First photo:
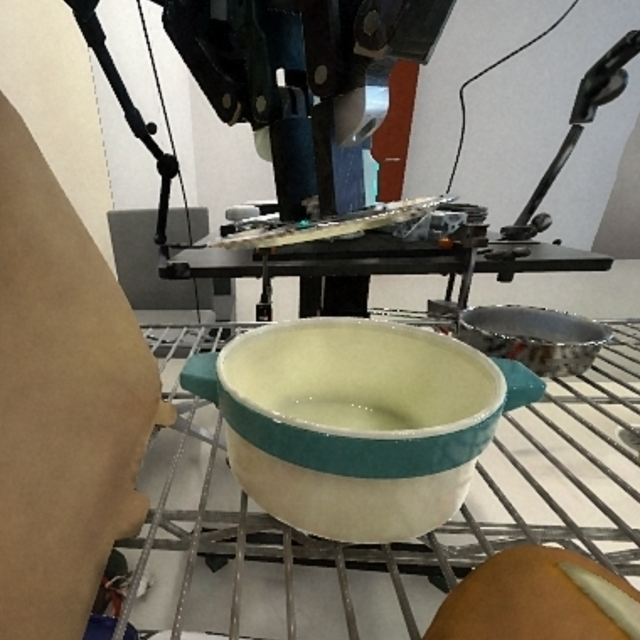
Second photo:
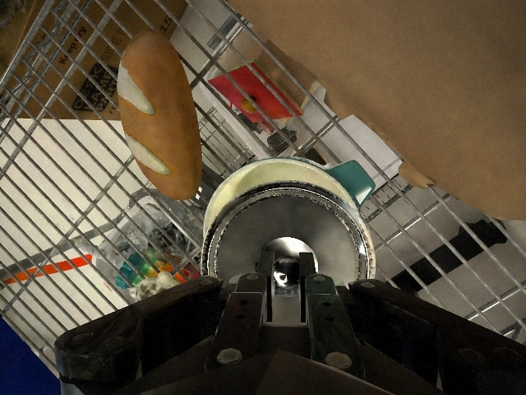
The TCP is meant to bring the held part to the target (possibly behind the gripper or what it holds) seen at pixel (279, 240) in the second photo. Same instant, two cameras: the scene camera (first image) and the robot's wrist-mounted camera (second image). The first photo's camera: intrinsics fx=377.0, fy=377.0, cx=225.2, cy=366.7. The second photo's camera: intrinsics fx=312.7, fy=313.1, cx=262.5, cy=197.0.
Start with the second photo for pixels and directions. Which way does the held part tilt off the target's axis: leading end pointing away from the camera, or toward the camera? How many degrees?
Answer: 6° away
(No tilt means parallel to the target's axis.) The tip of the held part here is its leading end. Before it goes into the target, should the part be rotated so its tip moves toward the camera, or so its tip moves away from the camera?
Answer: It should be rotated so its tip moves toward the camera.
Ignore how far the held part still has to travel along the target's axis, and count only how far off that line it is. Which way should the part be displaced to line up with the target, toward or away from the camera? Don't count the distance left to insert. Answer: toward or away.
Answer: away
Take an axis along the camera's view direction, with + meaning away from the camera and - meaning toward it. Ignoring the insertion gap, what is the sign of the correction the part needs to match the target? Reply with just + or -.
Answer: +
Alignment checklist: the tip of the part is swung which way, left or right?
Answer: left
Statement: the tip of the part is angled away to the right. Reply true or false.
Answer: false
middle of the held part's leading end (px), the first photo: (322, 229)
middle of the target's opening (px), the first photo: (347, 357)
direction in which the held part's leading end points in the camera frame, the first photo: [0.19, 0.92, 0.35]
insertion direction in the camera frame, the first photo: [0.05, 0.90, 0.43]
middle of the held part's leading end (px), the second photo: (286, 264)
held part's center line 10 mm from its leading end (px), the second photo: (286, 271)
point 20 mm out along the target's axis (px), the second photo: (275, 250)
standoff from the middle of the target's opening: 58 mm
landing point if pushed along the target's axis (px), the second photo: (296, 232)
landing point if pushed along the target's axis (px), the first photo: (315, 354)
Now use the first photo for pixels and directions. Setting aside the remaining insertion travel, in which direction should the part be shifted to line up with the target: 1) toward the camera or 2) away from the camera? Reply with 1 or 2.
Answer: 1
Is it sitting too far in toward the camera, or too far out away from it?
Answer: Too far out away from it
